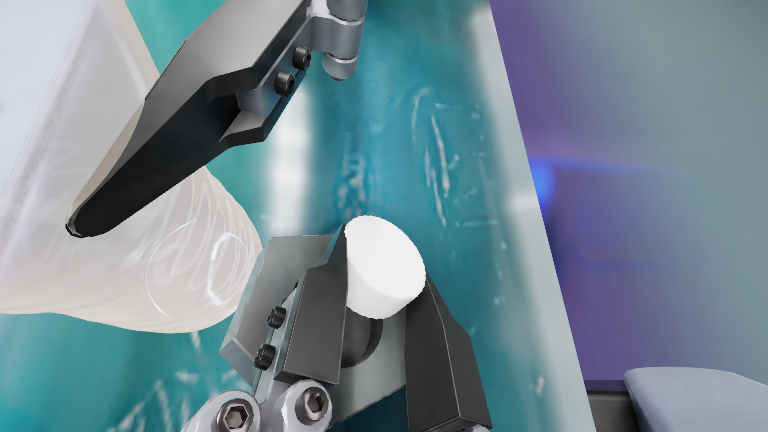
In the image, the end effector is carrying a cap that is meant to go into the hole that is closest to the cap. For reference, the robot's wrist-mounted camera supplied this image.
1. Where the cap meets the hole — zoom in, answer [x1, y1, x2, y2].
[250, 200, 480, 430]
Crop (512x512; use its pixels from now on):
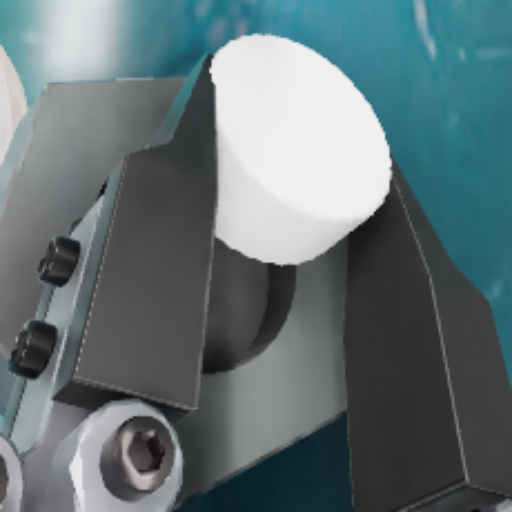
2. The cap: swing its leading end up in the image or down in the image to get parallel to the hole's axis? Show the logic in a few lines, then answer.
Leading end at [258, 165]
10 mm back along its center line: [290, 134]
If it were straight, that would be at [291, 141]
The difference has a component of 6.0 px up in the image
At about 5.99 px/mm, that's 6.0 / 5.99 = 1.0 mm
Its tail end leans asin(1.0 / 10) = 6° that way, so its leading end points down in the image
Answer: Up
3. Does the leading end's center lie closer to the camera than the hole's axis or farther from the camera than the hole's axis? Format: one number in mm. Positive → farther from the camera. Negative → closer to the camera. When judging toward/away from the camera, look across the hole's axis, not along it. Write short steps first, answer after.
Leading end at [258, 165], hole at [201, 246]
Gap along the axis ≈ 8.4 mm
Pushed straight in, it lands at [233, 184]
Its miss has a component of 60.6 px farther from the camera
Scale that way ≈ 4.66 px/mm
Offset = 60.6 / 4.66 = 13.0 mm
Answer: 13.0
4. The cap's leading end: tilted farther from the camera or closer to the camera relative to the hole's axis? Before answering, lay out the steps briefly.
Leading end at [258, 165]
10 mm back along its center line: [290, 134]
If it were straight, that would be at [291, 141]
The difference has a component of 3.9 px farther from the camera
At about 4.2 px/mm, that's 3.9 / 4.2 = 0.9 mm
Its tail end leans asin(0.9 / 10) = 5° that way, so its leading end points closer to the camera
Answer: Closer
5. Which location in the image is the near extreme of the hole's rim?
[109, 314]
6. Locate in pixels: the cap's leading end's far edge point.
[312, 131]
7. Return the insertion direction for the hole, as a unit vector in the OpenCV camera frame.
[-0.58, 0.52, 0.62]
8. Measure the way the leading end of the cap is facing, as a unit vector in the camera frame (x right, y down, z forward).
[-0.57, 0.62, 0.53]
